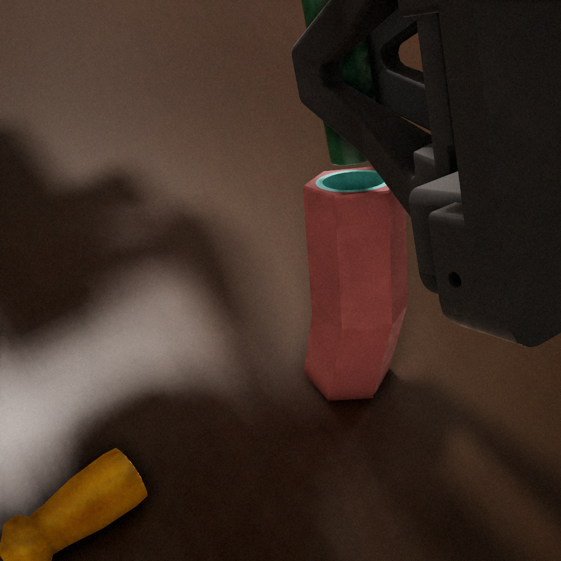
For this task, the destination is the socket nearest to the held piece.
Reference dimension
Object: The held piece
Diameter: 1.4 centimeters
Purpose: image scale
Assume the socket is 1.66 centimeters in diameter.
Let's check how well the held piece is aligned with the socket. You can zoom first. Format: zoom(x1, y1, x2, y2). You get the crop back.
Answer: zoom(250, 50, 430, 230)
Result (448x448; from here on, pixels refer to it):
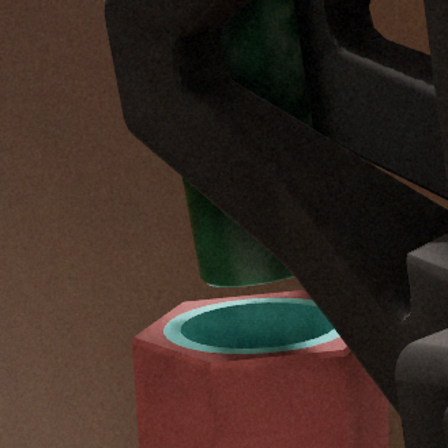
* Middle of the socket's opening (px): (259, 324)
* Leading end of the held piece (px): (267, 270)
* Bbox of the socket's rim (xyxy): [180, 302, 338, 348]
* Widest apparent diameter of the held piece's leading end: 135 px
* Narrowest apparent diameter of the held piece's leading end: 28 px
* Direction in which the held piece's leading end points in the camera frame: [0.20, 0.92, 0.33]
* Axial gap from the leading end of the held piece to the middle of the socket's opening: 5.1 mm
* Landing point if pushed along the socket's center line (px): (269, 317)
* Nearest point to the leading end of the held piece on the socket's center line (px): (256, 277)
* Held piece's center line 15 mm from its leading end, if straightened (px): (261, 127)
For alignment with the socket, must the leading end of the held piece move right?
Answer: No
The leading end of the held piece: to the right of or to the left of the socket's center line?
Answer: Right
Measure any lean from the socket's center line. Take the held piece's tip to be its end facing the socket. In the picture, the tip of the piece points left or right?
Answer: right
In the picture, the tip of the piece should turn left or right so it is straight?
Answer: left
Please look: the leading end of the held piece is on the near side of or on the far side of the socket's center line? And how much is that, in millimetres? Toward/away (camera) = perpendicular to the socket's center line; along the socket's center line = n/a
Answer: Far side, 2.3 mm
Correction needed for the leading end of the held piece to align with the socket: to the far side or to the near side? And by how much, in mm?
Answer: Near side, 2.3 mm
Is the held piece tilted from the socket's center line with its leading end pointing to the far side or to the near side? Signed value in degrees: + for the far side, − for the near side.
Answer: -3
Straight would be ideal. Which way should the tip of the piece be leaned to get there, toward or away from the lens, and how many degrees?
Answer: Away from the lens, 3°
